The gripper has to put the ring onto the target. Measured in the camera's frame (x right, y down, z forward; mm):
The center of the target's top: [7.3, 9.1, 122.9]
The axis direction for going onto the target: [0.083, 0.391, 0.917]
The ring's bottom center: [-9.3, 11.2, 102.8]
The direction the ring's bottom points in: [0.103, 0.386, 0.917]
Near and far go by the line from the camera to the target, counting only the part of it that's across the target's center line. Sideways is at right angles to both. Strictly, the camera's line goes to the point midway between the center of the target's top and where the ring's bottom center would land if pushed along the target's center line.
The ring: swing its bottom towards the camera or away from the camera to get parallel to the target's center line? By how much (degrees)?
0°
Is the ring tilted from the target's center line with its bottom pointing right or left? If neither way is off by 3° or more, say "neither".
neither
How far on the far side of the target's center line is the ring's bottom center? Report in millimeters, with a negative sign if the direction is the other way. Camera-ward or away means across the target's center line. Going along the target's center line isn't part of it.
-5
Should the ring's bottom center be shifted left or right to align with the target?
Right
